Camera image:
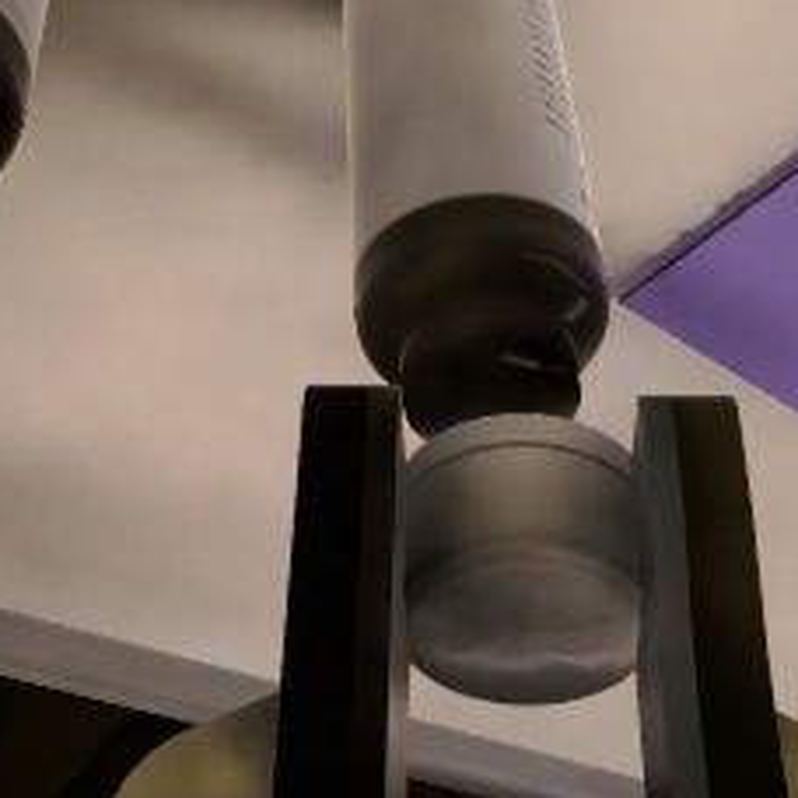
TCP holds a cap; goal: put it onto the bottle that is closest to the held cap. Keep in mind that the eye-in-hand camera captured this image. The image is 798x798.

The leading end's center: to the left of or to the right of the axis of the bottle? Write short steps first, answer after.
Leading end at [521, 496], bottle at [492, 401]
Gap along the axis ≈ 9.8 mm
Pushed straight on, it lands at [510, 404]
Its miss has a component of 17.6 px to the right
Scale that way ≈ 11.19 px/mm
Offset = 17.6 / 11.19 = 1.6 mm
So: right

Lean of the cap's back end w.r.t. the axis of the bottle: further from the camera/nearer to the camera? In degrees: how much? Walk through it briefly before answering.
If it were straight, the cap would be seen about 56° from end-on
It's seen about 50° from end-on
Its back end leans 56 - 50 = 6° nearer to the camera, so its leading end points further from the camera
So: nearer, 6 degrees

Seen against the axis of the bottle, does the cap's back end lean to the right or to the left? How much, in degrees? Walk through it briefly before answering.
Leading end at [521, 496]
10 mm back along its center line: [524, 596]
If it were straight, that would be at [534, 602]
The difference has a component of 9.7 px to the left
At about 12.49 px/mm, that's 9.7 / 12.49 = 0.8 mm
Its back end leans asin(0.8 / 10) = 5° that way, so its leading end points to the right
So: left, 5 degrees

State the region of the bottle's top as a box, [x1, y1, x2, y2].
[402, 342, 581, 455]

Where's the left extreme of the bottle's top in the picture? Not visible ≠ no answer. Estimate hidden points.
[402, 410]

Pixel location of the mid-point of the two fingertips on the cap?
[521, 457]

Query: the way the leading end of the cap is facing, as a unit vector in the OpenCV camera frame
[0.05, -0.59, 0.81]

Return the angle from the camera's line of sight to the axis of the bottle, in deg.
52 degrees

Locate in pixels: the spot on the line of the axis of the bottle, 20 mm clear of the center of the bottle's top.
[514, 602]
